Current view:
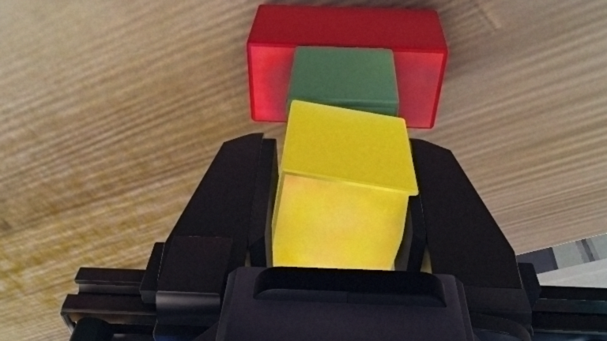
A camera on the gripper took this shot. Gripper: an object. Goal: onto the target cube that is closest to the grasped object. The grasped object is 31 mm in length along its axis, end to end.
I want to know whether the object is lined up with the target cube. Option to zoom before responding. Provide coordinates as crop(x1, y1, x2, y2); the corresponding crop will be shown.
crop(160, 40, 440, 320)
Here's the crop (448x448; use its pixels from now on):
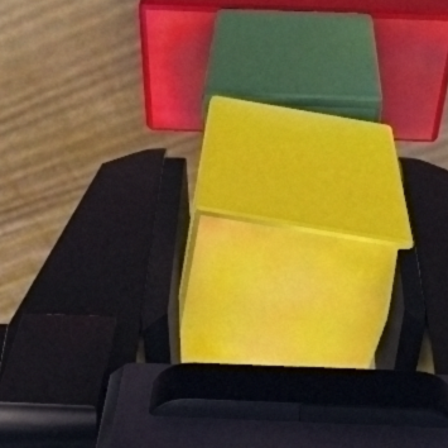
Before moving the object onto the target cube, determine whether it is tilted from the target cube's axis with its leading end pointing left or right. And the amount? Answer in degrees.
Left, 1°
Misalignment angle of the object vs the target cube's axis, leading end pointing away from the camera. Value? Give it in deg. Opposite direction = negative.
4
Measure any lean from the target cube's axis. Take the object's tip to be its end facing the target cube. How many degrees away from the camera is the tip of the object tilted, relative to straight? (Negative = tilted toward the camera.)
4°
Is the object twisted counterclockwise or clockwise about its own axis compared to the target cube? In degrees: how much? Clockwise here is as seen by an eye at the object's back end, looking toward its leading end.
Clockwise, 9°
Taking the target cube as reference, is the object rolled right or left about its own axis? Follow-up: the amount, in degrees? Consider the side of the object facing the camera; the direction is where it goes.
Right, 9°
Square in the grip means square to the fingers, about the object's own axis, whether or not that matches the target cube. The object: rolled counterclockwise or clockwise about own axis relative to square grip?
Clockwise
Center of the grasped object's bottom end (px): x=284, y=183
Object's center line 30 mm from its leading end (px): x=283, y=306
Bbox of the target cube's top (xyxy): [200, 93, 384, 239]
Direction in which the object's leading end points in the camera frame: [0.06, -0.58, 0.81]
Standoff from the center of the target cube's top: 4 mm
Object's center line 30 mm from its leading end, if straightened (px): x=280, y=318
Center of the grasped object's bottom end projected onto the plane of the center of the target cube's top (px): x=284, y=168
